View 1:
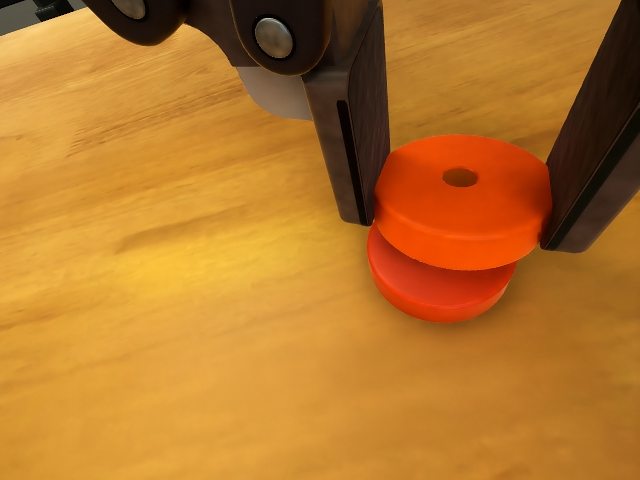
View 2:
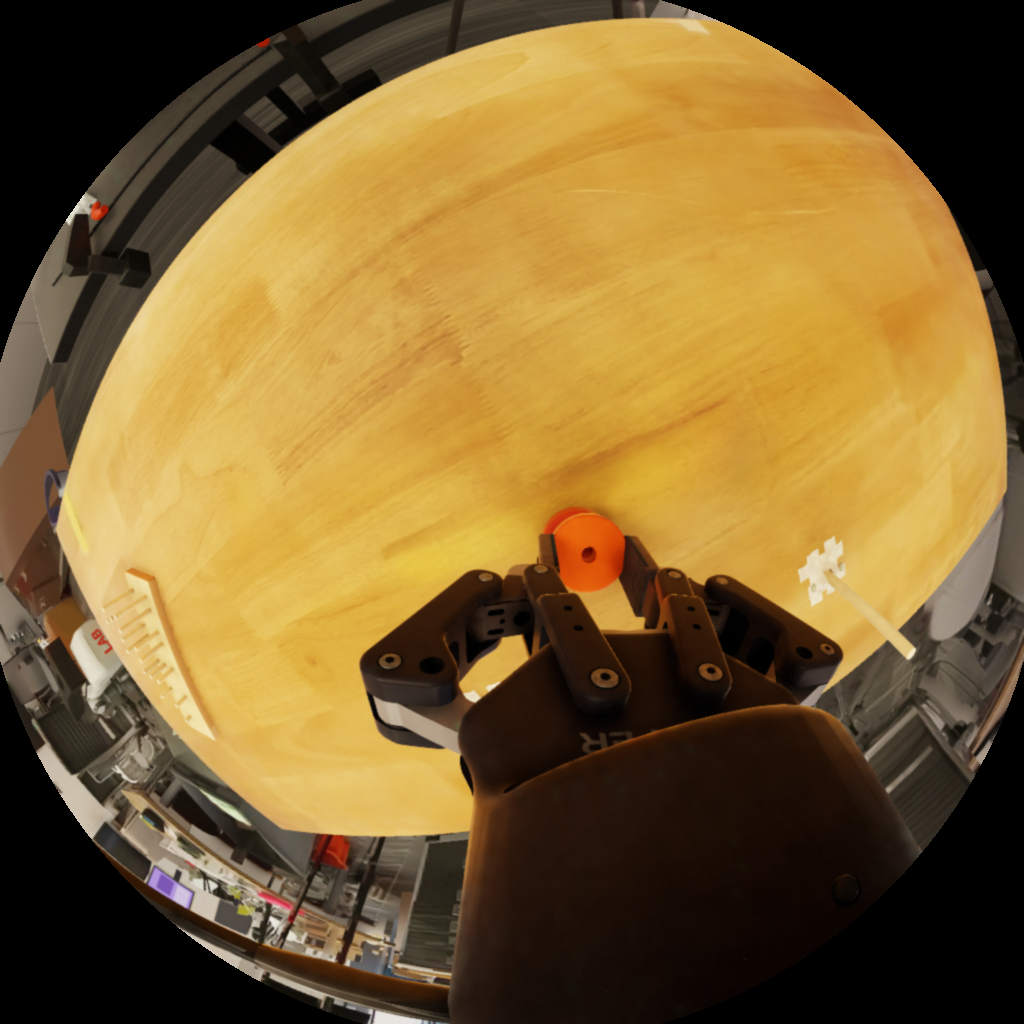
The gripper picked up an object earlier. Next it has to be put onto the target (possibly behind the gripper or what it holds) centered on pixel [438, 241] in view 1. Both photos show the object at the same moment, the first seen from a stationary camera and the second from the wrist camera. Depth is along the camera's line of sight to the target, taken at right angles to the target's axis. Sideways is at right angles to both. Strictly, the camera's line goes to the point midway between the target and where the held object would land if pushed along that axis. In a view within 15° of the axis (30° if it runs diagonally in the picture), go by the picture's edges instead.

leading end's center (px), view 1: (453, 211)
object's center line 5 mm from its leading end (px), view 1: (456, 193)
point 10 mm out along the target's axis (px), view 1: (441, 217)
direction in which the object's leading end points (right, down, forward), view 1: [0.13, 0.70, 0.70]
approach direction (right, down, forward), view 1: [0.20, 0.56, 0.80]
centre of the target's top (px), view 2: (577, 546)
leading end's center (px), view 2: (585, 550)
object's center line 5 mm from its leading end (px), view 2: (587, 552)
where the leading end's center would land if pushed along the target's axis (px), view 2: (582, 543)
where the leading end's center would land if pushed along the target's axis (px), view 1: (449, 237)

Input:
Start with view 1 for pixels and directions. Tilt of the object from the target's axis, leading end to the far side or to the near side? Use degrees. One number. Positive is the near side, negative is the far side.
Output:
11

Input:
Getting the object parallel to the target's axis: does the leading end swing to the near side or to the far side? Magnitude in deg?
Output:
far side, 11 deg

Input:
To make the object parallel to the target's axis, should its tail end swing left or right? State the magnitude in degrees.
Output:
0 deg

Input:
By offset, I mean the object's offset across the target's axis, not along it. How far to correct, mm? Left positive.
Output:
2.4 mm

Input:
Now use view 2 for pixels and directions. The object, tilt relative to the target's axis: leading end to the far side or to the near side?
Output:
far side

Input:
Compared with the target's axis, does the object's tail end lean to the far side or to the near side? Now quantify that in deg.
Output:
near side, 10 deg

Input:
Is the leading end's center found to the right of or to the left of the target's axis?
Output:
right
